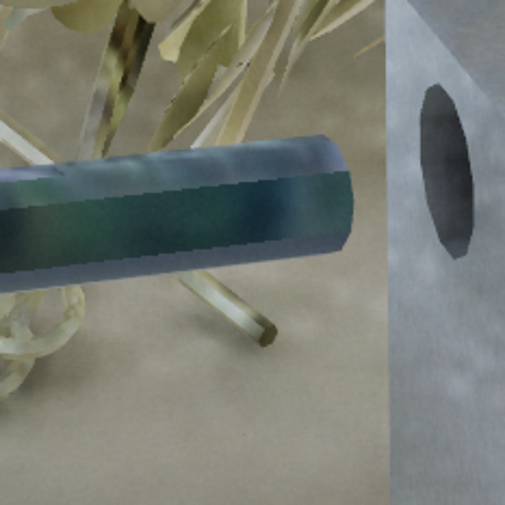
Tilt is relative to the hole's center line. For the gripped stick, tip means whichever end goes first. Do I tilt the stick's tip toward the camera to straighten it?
Yes.

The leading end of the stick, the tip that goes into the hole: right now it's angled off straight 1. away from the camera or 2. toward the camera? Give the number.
1

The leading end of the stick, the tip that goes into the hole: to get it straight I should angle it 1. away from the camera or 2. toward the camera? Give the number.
2

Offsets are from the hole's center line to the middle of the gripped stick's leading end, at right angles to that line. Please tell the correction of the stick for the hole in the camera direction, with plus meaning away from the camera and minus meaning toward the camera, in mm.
-5 mm
